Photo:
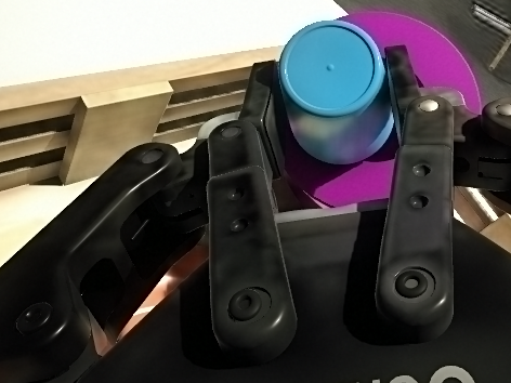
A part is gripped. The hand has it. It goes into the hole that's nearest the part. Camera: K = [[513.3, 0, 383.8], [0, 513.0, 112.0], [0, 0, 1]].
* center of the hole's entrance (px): [375, 108]
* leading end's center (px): [342, 112]
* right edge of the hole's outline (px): [429, 102]
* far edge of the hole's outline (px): [369, 57]
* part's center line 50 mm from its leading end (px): [330, 70]
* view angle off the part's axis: 15 degrees
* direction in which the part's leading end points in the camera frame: [-0.01, 0.25, 0.97]
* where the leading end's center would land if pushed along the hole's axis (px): [342, 114]

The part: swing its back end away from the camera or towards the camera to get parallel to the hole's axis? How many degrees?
away, 1 degree

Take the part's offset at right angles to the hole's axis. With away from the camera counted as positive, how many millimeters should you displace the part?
1.4 mm

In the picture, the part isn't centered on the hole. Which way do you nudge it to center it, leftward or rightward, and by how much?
Rightward, 13.1 mm
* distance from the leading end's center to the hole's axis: 13.2 mm
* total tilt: 1 degree
